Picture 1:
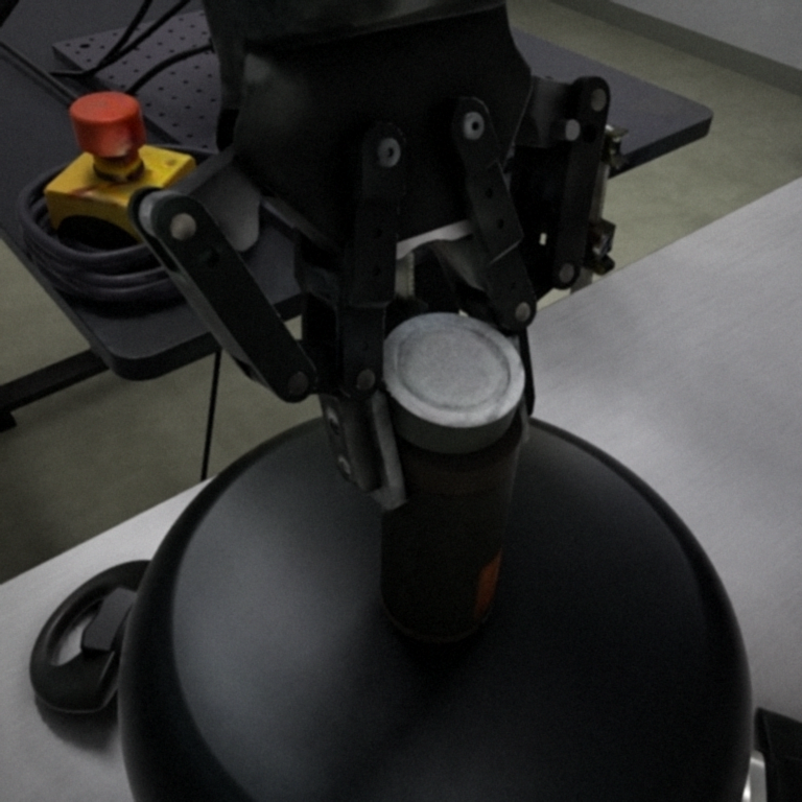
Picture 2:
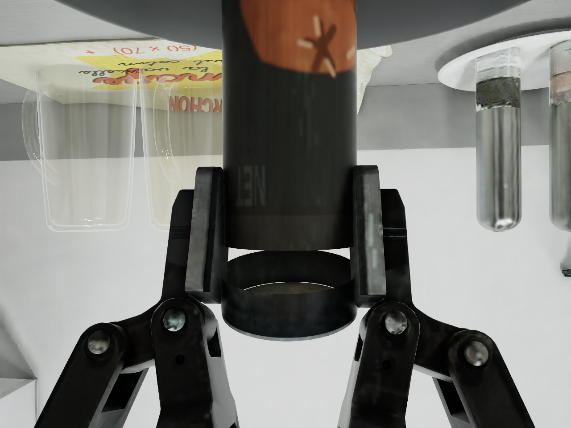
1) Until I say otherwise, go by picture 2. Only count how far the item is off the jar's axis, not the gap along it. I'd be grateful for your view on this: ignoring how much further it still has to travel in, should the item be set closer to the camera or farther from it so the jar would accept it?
farther

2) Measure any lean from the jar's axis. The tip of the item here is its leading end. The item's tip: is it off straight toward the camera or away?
Toward, by 11.2°.
